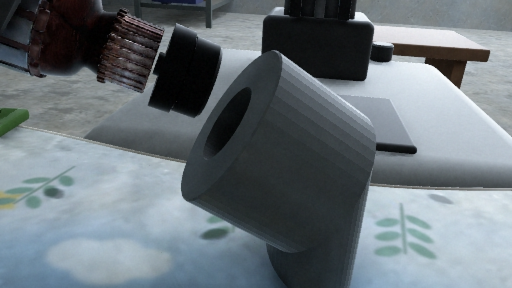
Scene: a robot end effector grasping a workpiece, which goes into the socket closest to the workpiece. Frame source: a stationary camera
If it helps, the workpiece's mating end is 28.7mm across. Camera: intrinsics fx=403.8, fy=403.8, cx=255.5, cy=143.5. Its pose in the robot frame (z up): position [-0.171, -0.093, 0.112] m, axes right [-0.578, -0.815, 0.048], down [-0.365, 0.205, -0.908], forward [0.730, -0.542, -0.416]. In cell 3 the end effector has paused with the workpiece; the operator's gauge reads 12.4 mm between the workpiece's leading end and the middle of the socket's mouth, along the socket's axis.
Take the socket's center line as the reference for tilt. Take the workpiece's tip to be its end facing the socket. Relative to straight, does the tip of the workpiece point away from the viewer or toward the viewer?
toward

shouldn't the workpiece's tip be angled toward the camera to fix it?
no

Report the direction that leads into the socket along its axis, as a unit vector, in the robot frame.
[-0.39, -0.74, -0.55]

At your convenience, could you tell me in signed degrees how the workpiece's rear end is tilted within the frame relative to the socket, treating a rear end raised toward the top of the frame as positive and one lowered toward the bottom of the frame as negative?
-12.2°

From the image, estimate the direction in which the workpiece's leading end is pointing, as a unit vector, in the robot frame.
[-0.43, -0.83, -0.36]

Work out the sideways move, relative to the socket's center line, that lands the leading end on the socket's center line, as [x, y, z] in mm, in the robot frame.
[-0.3, 5.2, -6.7]

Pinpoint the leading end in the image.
[209, 83]

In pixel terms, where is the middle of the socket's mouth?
[226, 122]

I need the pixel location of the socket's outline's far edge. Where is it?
[218, 116]

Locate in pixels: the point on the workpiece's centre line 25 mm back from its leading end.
[137, 55]

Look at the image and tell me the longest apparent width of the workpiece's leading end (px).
77

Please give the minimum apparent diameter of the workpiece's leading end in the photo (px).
10

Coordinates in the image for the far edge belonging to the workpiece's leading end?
[205, 81]

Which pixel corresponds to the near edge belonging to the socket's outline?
[236, 130]

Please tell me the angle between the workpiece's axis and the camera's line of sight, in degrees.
82.3

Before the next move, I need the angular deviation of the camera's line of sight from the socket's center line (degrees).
74.9

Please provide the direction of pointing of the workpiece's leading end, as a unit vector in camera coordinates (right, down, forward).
[0.90, 0.32, 0.29]

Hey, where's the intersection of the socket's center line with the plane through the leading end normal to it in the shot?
[196, 104]

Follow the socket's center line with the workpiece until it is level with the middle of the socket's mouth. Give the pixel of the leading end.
[238, 102]

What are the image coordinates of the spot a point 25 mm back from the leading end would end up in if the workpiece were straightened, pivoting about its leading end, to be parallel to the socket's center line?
[144, 40]
